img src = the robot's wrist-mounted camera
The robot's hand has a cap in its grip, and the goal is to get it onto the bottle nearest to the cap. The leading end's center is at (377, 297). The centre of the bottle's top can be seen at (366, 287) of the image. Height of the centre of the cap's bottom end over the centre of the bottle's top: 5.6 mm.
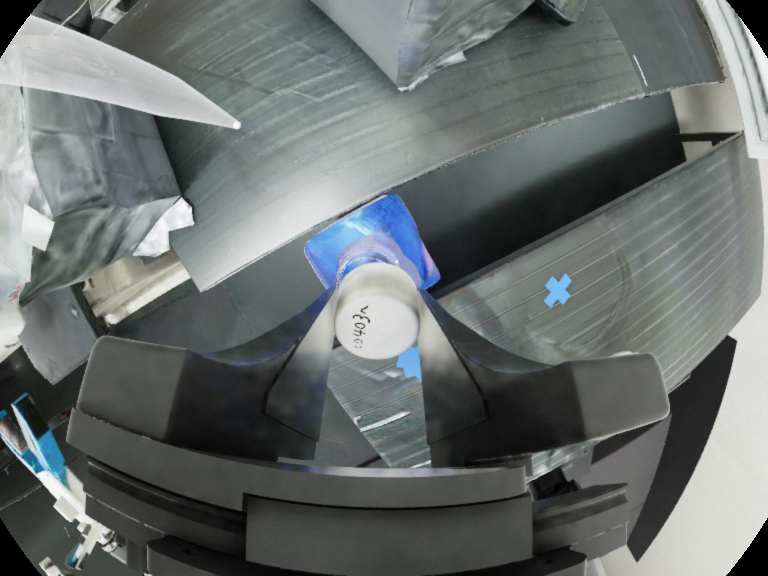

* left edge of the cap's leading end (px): (337, 296)
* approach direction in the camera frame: [-0.03, -0.30, 0.95]
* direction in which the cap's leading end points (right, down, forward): [0.00, -0.53, 0.85]
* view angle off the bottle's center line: 18 deg
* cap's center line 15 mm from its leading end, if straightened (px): (378, 308)
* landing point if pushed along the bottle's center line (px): (377, 294)
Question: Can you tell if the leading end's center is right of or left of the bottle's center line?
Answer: right
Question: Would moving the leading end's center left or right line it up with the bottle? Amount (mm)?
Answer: 6.0 mm left
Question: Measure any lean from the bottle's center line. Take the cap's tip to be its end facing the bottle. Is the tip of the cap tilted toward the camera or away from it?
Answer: toward
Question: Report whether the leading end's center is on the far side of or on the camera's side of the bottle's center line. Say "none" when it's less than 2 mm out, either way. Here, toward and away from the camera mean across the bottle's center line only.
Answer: far side
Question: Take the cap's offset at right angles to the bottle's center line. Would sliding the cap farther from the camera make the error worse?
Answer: Yes
